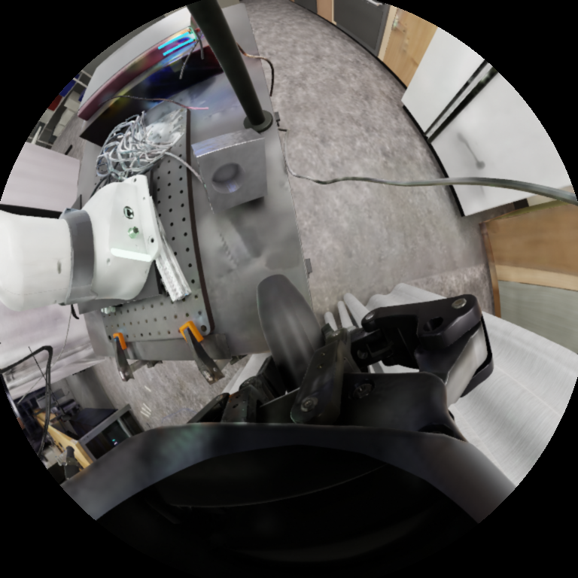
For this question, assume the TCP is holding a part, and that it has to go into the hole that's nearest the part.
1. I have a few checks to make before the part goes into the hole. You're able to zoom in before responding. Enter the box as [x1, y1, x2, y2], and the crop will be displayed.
[60, 130, 380, 450]
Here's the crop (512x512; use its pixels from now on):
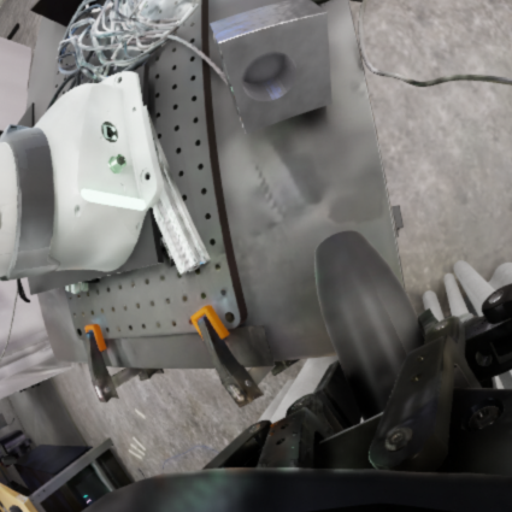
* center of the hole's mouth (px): (270, 77)
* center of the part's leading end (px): (338, 244)
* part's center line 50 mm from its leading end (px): (379, 339)
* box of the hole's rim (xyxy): [242, 52, 296, 101]
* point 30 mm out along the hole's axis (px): (282, 97)
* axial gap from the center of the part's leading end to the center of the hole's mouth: 145.8 mm
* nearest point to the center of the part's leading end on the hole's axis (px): (361, 225)
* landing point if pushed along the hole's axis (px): (256, 91)

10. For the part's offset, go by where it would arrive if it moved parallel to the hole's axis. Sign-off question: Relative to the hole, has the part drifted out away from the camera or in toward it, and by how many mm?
Out away from the camera, 4.4 mm

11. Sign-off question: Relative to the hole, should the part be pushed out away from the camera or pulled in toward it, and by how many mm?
In toward the camera, 4.4 mm

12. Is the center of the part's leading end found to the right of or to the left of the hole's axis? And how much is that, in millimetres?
left, 13.9 mm

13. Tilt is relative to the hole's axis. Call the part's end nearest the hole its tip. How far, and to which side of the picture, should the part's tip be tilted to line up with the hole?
5.3° to the left

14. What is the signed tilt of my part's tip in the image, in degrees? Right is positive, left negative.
5.3°
